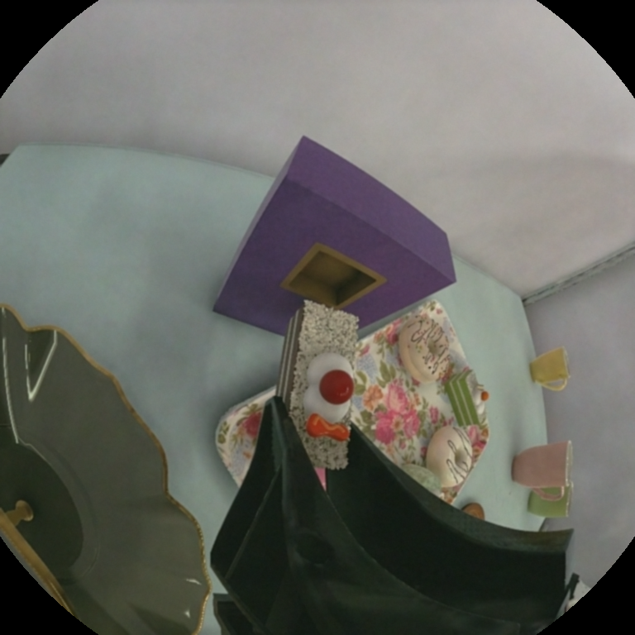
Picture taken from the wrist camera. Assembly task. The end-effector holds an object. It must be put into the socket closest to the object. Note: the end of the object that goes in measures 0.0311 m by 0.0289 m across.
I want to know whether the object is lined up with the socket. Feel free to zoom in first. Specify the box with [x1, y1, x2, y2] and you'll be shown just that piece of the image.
[180, 150, 480, 450]
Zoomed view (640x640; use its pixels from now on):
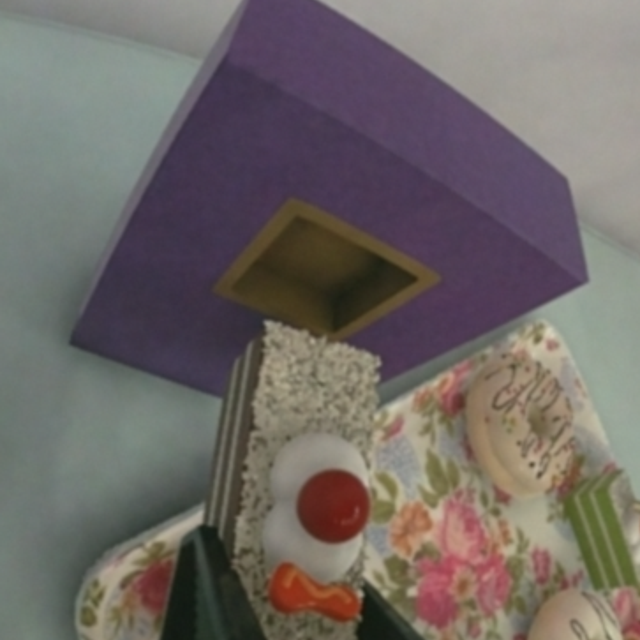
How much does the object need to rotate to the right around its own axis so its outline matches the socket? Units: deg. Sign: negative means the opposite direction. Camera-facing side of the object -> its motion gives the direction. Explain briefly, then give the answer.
Across its leading end, its midline runs from (243, 344) to (350, 375)
Matched to the socket, that would run from (246, 341) to (346, 378)
So it's rolled about 7° to the left
=> 7
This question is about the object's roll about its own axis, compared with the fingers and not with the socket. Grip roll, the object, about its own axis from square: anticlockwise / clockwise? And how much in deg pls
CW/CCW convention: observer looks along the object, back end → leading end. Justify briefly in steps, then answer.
Across its leading end, its midline runs from (243, 344) to (350, 375)
Square in the fingers, that would run from (245, 341) to (346, 378)
So it's rolled about 7° anticlockwise
=> Anticlockwise, 7°
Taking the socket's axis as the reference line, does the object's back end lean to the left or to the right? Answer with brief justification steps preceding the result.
Leading end at (298, 360)
50 mm back along its center line: (275, 570)
If it were straight, that would be at (268, 569)
The difference has a component of 7.1 px to the right
At about 4.72 px/mm, that's 7.1 / 4.72 = 1.5 mm
Its back end leans asin(1.5 / 50) = 2° that way, so its leading end points to the left
=> Right
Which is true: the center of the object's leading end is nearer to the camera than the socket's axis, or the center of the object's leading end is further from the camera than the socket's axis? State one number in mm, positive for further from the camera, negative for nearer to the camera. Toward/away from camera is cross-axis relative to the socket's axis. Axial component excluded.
13.9
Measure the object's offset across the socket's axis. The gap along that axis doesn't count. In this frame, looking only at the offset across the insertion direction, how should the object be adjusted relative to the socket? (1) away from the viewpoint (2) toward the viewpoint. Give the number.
2
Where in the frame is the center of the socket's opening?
(319, 282)
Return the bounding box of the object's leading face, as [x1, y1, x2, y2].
[223, 315, 382, 396]
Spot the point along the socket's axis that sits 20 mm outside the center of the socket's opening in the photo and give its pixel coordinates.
(309, 358)
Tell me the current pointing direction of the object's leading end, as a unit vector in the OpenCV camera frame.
[0.10, -0.88, 0.46]
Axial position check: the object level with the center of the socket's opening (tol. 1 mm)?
No
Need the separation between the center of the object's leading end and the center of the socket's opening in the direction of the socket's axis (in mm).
14.0 mm
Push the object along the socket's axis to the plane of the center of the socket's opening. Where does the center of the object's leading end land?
(305, 311)
